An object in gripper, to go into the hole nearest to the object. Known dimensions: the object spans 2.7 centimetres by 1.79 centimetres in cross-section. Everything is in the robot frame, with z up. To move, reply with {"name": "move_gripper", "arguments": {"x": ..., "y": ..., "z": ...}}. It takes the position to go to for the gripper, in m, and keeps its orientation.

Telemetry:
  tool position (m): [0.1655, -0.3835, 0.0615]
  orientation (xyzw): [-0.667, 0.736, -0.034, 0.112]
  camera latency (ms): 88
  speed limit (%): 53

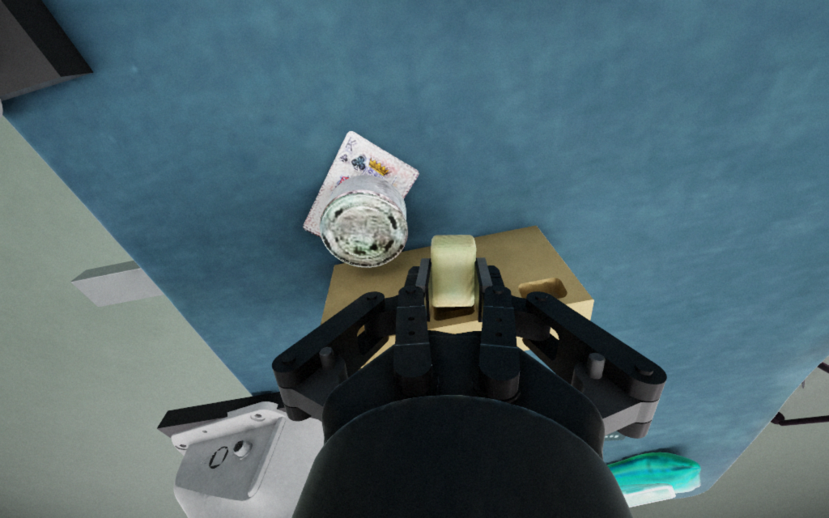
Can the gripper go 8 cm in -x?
{"name": "move_gripper", "arguments": {"x": 0.0855, "y": -0.3835, "z": 0.0615}}
